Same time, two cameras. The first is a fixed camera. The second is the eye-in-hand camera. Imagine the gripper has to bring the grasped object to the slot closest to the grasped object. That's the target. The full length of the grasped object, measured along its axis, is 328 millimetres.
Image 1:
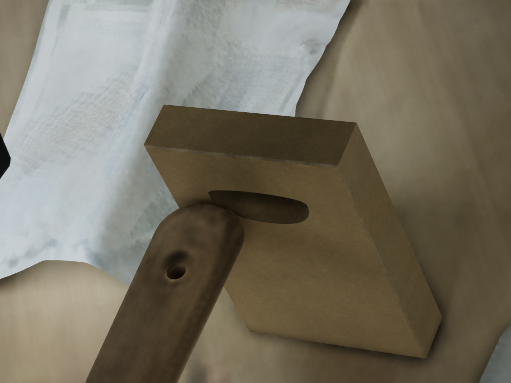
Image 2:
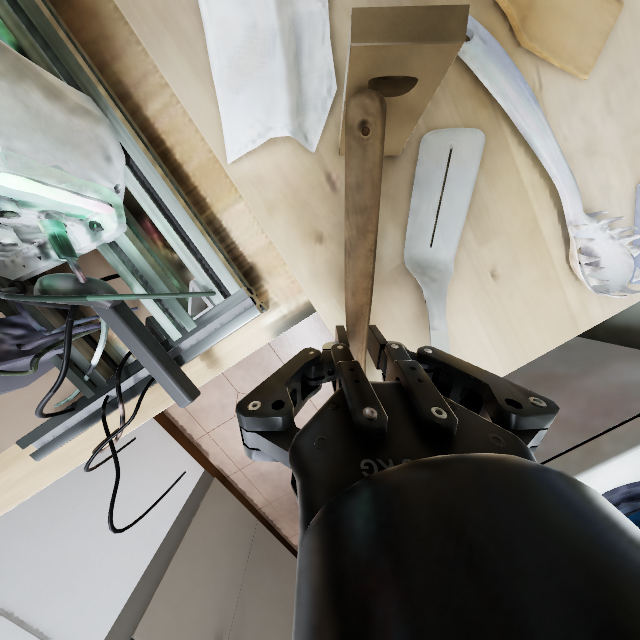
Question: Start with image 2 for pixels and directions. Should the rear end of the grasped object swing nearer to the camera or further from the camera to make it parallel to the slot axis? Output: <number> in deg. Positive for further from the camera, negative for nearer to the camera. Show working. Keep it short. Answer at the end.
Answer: If it were straight, the grasped object would be seen about 52° from end-on
It's seen about 52° from end-on
Its rear end leans 52 - 52 = 0°
Answer: 0
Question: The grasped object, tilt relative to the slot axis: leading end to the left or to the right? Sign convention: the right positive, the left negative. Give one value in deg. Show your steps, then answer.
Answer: Leading end at (365, 96)
50 mm back along its center line: (362, 177)
If it were straight, that would be at (361, 178)
The difference has a component of 0.5 px to the right
At about 1.4 px/mm, that's 0.5 / 1.4 = 0.4 mm
Its rear end leans asin(0.4 / 50) = 0° that way
Answer: 0
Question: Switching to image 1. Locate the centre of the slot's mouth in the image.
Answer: (261, 207)
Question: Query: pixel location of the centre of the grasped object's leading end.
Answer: (213, 214)
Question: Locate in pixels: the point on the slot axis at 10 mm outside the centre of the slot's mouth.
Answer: (248, 235)
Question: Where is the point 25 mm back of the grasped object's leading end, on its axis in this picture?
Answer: (181, 283)
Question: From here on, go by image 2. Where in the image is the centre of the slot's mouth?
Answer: (391, 87)
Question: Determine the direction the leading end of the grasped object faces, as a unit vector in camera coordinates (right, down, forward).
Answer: [0.00, -0.98, -0.18]
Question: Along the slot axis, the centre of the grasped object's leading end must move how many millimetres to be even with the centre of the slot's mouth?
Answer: 2.2 mm
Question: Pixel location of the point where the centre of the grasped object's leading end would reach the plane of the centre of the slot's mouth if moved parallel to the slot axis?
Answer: (365, 92)
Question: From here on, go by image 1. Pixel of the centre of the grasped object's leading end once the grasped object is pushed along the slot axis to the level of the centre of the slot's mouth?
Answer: (216, 208)
